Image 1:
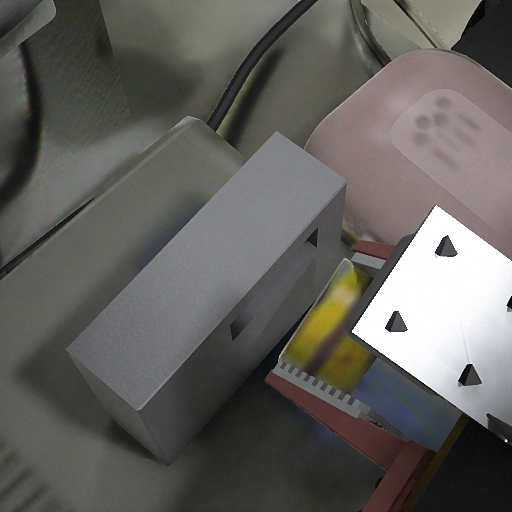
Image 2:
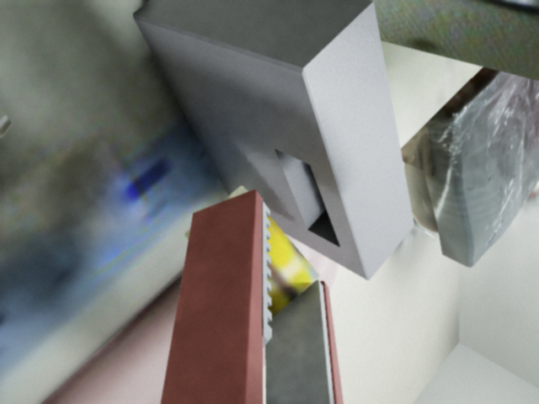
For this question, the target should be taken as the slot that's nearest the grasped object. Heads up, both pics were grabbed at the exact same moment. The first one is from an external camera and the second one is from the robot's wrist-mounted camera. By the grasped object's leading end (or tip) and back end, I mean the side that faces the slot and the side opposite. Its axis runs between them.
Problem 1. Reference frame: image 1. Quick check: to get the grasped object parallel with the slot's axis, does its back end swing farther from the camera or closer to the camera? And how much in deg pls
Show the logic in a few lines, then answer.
Leading end at (311, 309)
10 mm back along its center line: (340, 329)
If it were straight, that would be at (339, 331)
The difference has a component of 1.8 px farther from the camera
At about 0.64 px/mm, that's 1.8 / 0.64 = 2.8 mm
Its back end leans asin(2.8 / 10) = 16° that way, so its leading end points closer to the camera
So: closer, 16°
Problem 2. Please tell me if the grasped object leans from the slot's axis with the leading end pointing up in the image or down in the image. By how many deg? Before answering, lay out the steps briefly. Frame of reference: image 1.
Leading end at (311, 309)
10 mm back along its center line: (340, 329)
If it were straight, that would be at (339, 331)
The difference has a component of 2.5 px up in the image
At about 3.57 px/mm, that's 2.5 / 3.57 = 0.7 mm
Its back end leans asin(0.7 / 10) = 4° that way, so its leading end points down in the image
So: down, 4°
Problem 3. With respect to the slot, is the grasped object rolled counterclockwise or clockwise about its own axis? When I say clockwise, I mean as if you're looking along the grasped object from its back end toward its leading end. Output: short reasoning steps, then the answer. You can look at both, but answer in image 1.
Across its leading end, its midline runs from (277, 360) to (345, 258)
Matched to the slot, that would run from (279, 360) to (341, 261)
So it's rolled about 24° counterclockwise
So: counterclockwise
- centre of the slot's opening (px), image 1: (275, 284)
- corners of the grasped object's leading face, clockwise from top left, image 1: (344, 257), (345, 259), (276, 363), (277, 357)
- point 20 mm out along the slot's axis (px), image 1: (330, 326)
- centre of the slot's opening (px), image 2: (309, 200)
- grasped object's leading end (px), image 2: (282, 231)
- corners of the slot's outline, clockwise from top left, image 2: (274, 148), (311, 165), (340, 247), (307, 229)
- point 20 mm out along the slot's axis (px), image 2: (265, 248)
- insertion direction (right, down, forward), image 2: [0.65, -0.68, 0.33]
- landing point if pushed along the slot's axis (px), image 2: (309, 201)
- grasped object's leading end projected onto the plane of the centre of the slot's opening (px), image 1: (276, 283)
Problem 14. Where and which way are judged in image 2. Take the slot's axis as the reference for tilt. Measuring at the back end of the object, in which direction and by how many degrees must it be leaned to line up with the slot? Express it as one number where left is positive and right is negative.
-6°
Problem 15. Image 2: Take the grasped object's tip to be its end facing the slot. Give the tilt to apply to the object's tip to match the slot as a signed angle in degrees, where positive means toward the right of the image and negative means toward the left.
-6°
